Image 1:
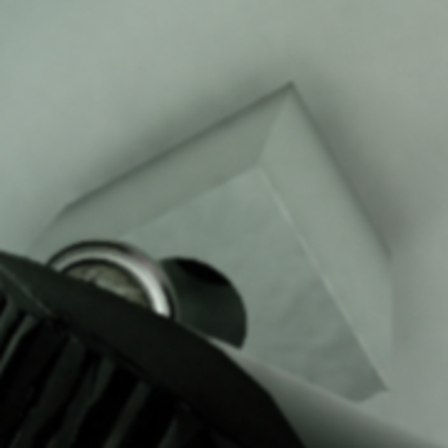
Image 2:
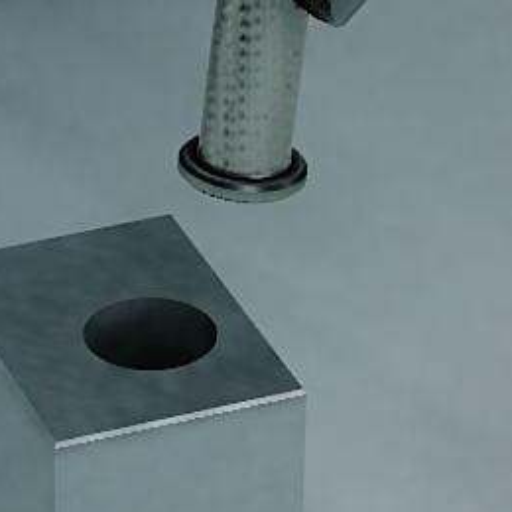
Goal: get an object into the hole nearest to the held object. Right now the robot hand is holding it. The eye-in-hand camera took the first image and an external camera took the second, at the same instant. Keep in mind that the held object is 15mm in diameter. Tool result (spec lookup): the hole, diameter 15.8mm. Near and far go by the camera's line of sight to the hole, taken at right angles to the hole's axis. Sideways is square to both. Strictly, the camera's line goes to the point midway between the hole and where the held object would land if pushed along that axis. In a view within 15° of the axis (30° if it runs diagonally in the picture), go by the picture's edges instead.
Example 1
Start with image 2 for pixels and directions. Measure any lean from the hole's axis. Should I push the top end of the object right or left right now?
Left
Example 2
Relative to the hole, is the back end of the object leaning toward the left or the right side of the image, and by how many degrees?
Toward the right side, 5.7 degrees
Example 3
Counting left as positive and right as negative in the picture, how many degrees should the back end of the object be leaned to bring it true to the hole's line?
5.7°
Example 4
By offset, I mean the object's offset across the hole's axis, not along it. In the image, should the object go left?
Yes
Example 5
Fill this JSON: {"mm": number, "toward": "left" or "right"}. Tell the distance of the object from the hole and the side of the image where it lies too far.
{"mm": 10, "toward": "right"}
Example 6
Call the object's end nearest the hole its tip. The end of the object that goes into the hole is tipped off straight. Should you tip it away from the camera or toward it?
away
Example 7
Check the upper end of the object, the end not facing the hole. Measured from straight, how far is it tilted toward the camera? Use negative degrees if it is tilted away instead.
-3.8°
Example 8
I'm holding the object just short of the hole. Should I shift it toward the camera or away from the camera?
I should shift it toward the camera.
